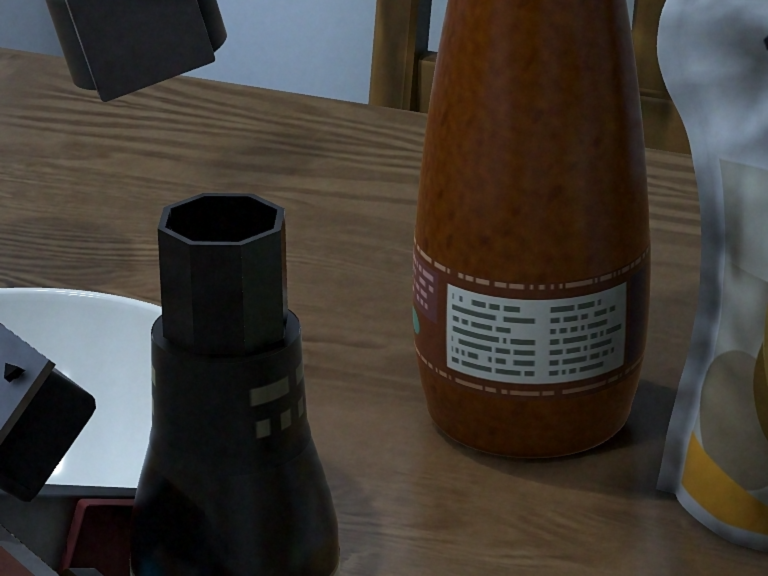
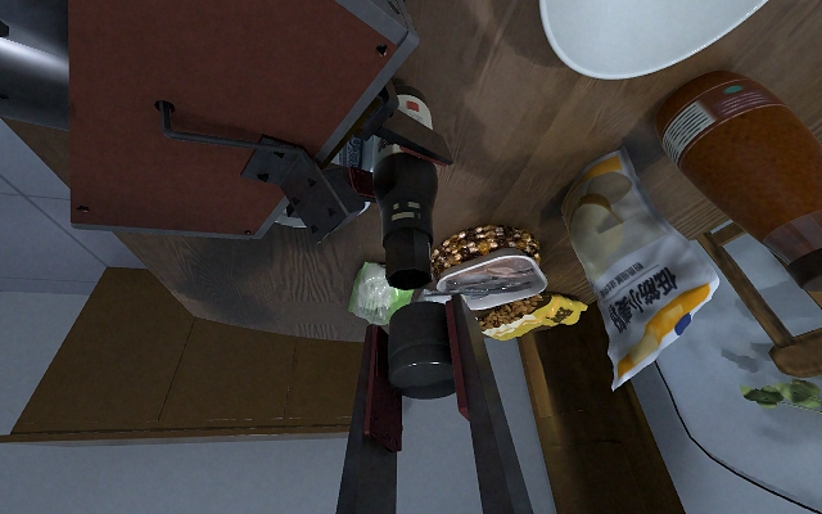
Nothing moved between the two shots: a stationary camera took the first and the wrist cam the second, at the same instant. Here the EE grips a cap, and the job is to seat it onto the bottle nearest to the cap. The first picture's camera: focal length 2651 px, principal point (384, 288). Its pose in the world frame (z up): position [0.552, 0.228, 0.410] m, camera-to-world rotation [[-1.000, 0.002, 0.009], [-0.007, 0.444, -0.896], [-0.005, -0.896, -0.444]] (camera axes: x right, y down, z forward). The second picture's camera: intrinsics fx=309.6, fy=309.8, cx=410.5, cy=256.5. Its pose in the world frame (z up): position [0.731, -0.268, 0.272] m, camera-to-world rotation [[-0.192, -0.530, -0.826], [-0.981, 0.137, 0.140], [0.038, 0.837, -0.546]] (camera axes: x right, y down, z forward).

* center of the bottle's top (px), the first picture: (222, 218)
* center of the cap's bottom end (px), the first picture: (149, 56)
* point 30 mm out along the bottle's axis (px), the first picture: (216, 75)
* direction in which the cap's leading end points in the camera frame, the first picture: [0.26, 0.88, 0.40]
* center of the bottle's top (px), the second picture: (409, 279)
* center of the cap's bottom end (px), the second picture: (424, 323)
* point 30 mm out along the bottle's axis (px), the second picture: (411, 334)
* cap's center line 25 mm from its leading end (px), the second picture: (428, 378)
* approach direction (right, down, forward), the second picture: [-0.04, -0.84, 0.55]
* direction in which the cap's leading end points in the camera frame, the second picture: [-0.02, -0.67, 0.74]
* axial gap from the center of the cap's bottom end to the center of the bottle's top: 31 mm
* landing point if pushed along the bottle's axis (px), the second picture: (420, 264)
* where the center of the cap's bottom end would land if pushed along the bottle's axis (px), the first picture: (156, 200)
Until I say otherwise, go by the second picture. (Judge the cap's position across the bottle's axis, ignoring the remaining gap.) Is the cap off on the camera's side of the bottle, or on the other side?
the camera's side
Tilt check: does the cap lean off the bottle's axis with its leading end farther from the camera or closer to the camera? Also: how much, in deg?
farther, 15°
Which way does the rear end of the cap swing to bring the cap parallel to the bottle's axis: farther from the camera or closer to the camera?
farther
